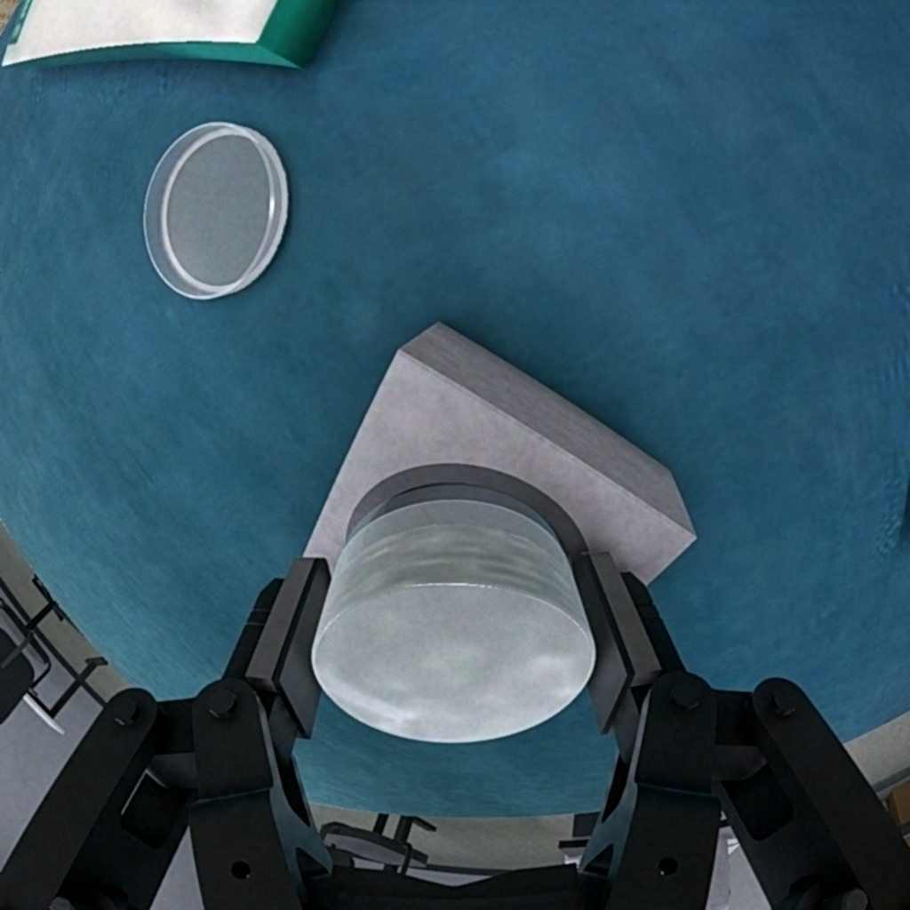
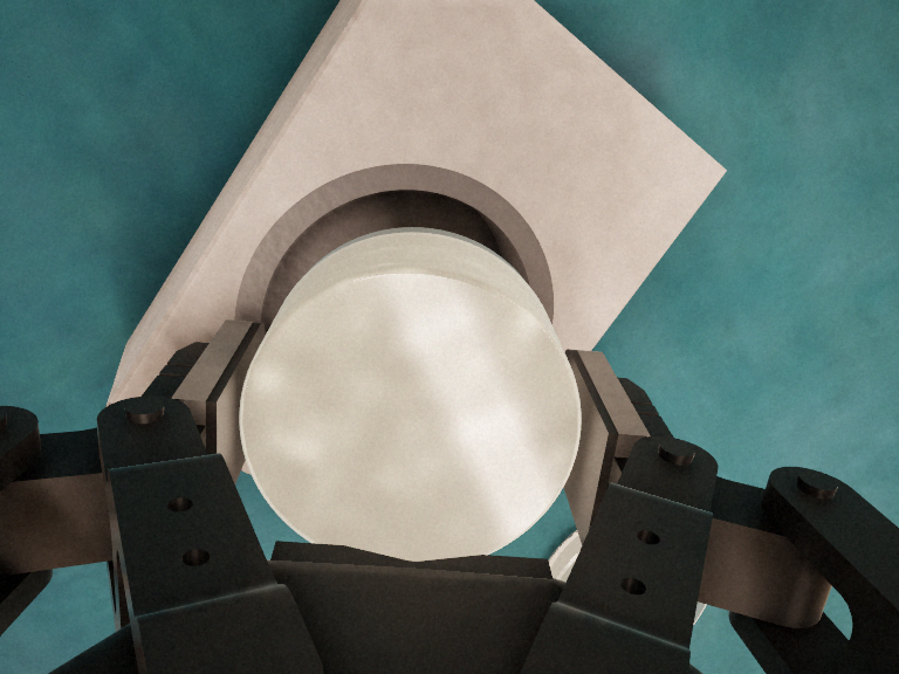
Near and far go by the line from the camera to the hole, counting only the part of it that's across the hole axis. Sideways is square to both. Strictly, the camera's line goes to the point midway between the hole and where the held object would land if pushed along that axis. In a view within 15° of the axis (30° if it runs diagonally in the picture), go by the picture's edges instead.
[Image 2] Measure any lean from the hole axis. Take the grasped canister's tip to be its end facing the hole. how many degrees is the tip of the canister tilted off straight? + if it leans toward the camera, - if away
-7.0°
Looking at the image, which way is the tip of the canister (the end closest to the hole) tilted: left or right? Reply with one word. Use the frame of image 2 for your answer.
right
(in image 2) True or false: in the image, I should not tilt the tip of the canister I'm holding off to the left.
False
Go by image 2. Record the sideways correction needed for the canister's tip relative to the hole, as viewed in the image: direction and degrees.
Left, 11.0°
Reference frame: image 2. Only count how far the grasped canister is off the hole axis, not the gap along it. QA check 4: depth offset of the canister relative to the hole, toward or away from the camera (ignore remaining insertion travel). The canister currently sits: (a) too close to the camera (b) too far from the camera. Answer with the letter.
b
